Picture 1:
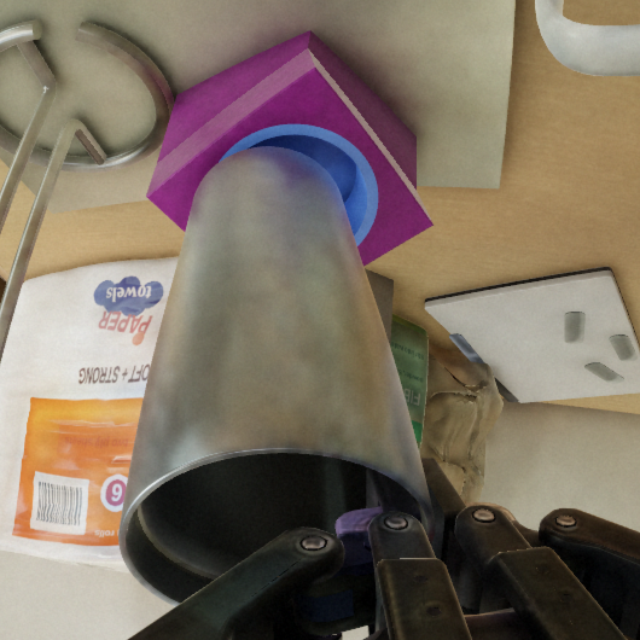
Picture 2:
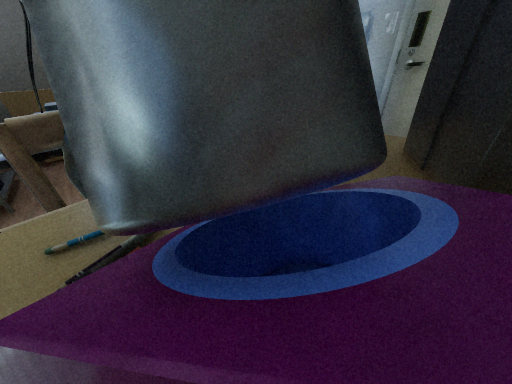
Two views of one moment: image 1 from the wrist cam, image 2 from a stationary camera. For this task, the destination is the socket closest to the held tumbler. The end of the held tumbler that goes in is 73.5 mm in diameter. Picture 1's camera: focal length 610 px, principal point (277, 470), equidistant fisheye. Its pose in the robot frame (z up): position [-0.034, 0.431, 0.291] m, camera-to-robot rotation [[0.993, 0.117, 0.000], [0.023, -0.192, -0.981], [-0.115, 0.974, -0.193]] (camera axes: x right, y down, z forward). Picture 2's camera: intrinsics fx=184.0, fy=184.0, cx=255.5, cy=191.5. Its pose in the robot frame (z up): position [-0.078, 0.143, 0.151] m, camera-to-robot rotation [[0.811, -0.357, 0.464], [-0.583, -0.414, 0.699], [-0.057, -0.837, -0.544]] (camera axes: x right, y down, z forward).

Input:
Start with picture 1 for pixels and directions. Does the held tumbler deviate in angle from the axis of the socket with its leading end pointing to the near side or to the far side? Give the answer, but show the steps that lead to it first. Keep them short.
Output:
Leading end at (267, 215)
50 mm back along its center line: (269, 265)
If it were straight, that would be at (270, 269)
The difference has a component of 4.3 px to the near side
At about 2.0 px/mm, that's 4.3 / 2.0 = 2.2 mm
Its rear end leans asin(2.2 / 50) = 3° that way, so its leading end points to the far side
Answer: Far side
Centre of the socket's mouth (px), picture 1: (293, 203)
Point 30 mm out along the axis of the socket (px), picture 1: (296, 231)
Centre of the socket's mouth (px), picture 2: (283, 215)
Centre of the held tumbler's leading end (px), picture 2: (248, 193)
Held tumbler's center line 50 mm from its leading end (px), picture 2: (206, 30)
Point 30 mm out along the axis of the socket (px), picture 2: (266, 132)
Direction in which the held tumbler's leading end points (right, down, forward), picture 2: [0.25, 0.97, 0.07]
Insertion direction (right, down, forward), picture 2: [0.22, 0.97, 0.10]
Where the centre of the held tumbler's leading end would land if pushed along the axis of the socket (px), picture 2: (256, 228)
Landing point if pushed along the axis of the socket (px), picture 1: (267, 204)
